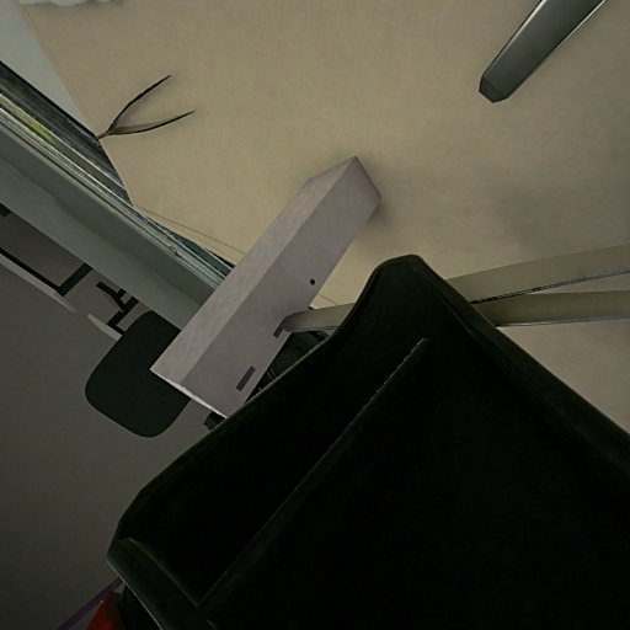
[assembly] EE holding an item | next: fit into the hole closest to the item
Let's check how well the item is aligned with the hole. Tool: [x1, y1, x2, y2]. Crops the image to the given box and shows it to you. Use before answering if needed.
[230, 260, 360, 390]
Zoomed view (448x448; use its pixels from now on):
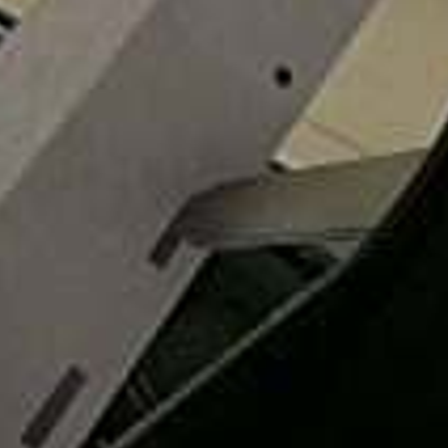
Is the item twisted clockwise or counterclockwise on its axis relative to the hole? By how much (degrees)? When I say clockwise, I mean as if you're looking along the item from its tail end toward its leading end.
1° clockwise
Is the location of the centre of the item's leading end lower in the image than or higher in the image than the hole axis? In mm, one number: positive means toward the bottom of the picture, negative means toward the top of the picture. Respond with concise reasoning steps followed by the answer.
Leading end at (183,218), hole at (177,230)
Gap along the axis ≈ 5.7 mm
Pushed straight in, it lands at (154,217)
Its miss has a component of 12.3 px toward the top of the picture
Scale that way ≈ 9.02 px/mm
Offset = 12.3 / 9.02 = 1.4 mm
=> -1.4
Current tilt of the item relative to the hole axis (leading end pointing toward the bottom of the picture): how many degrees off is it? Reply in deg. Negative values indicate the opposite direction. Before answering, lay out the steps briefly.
Leading end at (183,218)
20 mm back along its center line: (322,202)
If it were straight, that would be at (301,224)
The difference has a component of 22.6 px toward the top of the picture
At about 10.64 px/mm, that's 22.6 / 10.64 = 2.1 mm
Its tail end leans asin(2.1 / 20) = 6° that way, so its leading end points toward the bottom of the picture
=> 6
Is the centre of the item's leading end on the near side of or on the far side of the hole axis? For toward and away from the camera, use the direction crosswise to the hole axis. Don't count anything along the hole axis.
near side
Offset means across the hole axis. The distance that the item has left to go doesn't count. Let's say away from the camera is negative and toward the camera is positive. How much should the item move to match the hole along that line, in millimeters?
-3.0 mm
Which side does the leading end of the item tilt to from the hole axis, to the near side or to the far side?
near side
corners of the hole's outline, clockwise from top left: (192,189), (207,204), (161,272), (145,257)
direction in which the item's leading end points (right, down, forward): [-0.72, 0.09, 0.69]
